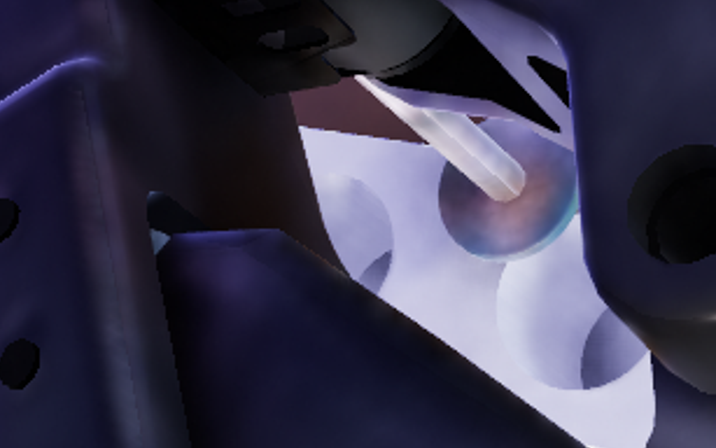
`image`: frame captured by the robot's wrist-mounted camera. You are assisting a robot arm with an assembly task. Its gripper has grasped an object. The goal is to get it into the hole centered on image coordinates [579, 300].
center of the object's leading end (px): [513, 188]
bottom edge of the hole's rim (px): [587, 389]
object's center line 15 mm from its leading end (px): [456, 137]
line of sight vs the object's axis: 35°
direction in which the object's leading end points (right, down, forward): [0.54, 0.53, 0.66]
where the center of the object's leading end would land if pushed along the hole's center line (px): [536, 208]
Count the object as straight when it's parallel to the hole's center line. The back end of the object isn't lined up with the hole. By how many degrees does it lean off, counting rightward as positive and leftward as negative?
-3°
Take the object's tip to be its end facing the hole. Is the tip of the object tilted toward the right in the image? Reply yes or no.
yes
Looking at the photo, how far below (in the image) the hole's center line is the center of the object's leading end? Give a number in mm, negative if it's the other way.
-12.4
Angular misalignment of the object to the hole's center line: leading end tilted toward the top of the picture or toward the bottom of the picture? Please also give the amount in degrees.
4° down
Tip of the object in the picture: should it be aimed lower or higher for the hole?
higher
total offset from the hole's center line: 13.1 mm
